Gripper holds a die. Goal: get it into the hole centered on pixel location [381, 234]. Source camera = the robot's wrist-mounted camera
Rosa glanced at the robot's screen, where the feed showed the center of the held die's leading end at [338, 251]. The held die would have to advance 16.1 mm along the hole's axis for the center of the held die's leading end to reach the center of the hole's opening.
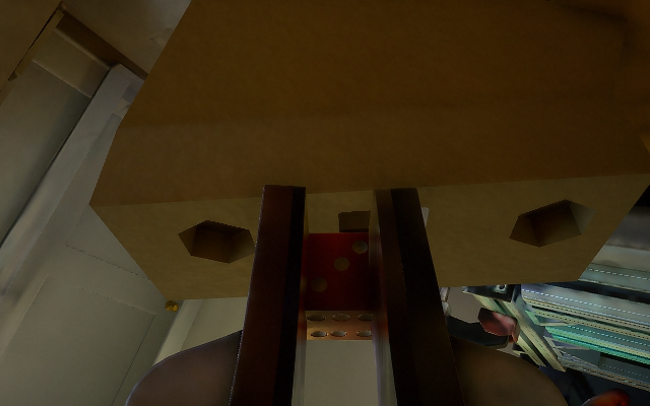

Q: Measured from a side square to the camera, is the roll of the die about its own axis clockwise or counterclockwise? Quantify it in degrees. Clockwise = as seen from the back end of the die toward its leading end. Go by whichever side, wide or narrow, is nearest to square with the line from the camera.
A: counterclockwise, 1°
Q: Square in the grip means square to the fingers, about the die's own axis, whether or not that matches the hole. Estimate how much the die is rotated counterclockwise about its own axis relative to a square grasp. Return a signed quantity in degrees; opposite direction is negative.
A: 2
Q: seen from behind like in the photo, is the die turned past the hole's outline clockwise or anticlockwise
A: clockwise
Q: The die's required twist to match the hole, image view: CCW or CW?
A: CCW
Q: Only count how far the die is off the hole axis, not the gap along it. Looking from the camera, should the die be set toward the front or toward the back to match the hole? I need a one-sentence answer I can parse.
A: It should be set toward the back.
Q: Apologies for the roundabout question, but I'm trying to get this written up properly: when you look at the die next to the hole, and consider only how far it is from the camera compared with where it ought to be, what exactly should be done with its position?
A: Move it farther from the camera
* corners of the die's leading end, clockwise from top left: [295, 231], [381, 230], [376, 270], [301, 270]
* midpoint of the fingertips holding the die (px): [340, 230]
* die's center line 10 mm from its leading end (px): [338, 302]
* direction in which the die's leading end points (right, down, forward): [0.02, -0.80, 0.60]
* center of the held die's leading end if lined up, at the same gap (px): [387, 296]
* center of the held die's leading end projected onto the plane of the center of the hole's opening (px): [336, 184]
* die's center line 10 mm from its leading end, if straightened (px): [340, 301]
